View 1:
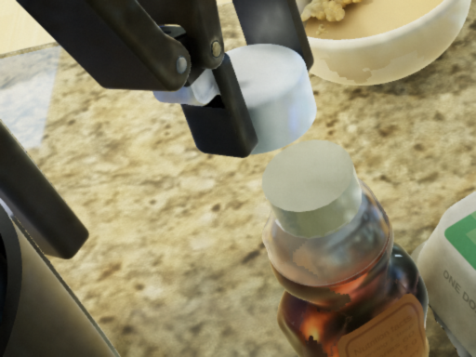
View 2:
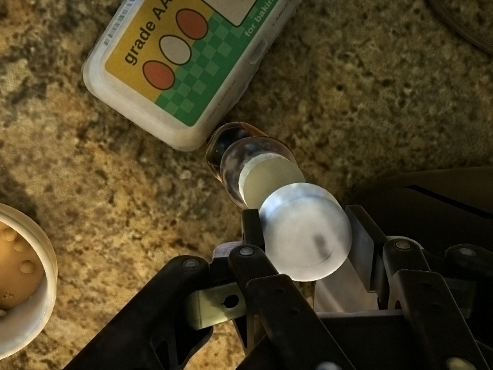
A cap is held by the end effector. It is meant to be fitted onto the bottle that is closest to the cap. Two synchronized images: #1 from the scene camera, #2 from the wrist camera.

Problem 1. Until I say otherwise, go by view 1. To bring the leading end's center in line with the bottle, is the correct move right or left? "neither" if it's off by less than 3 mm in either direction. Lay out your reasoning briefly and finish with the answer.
Leading end at [259, 118], bottle at [307, 174]
Gap along the axis ≈ 33.0 mm
Pushed straight on, it lands at [282, 178]
Its miss has a component of 24.5 px left
Scale that way ≈ 2.66 px/mm
Offset = 24.5 / 2.66 = 9.2 mm
=> Right
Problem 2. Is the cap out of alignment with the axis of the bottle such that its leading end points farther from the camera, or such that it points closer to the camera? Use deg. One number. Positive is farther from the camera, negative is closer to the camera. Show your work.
If it were straight, the cap would be seen about 47° from end-on
It's seen about 54° from end-on
Its back end leans 54 - 47 = 7° farther from the camera, so its leading end points closer to the camera
=> -7
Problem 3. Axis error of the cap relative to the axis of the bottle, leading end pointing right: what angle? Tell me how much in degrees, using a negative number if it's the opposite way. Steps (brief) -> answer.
Leading end at [259, 118]
10 mm back along its center line: [254, 95]
If it were straight, that would be at [251, 98]
The difference has a component of 3.0 px right
At about 2.88 px/mm, that's 3.0 / 2.88 = 1.0 mm
Its back end leans asin(1.0 / 10) = 6° that way, so its leading end points left
=> -6
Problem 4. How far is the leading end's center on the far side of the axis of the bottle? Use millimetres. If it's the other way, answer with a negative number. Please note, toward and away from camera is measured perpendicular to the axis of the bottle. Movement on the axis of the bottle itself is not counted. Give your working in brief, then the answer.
View 1: leading end at [259, 118], bottle at [307, 174]
View 2: leading end at [299, 224], bottle at [274, 189]
Let g be the gap along the axis, d the offset away from view 1's camera, and s the offset to the right in view 1
s ≈ -9.2 mm
In view 1 it looks 24.4 mm out along the axis: 0.68 g + 0.73 d + 0.01 s = 24.4
In view 2 it looks -3.1 mm across the axis (right is positive): -1.0 d + 0.05 s = -3.1
Solving: g = 33.2 mm, d = 2.6 mm
=> 2.6
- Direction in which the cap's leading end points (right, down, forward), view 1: [0.20, 0.75, 0.63]
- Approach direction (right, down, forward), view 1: [0.28, 0.64, 0.72]
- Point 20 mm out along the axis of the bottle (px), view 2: [284, 199]
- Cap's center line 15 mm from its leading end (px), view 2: [305, 236]
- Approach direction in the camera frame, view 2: [-0.17, -0.24, 0.96]
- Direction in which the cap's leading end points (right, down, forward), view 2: [-0.02, -0.24, 0.97]
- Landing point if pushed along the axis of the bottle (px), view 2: [281, 204]
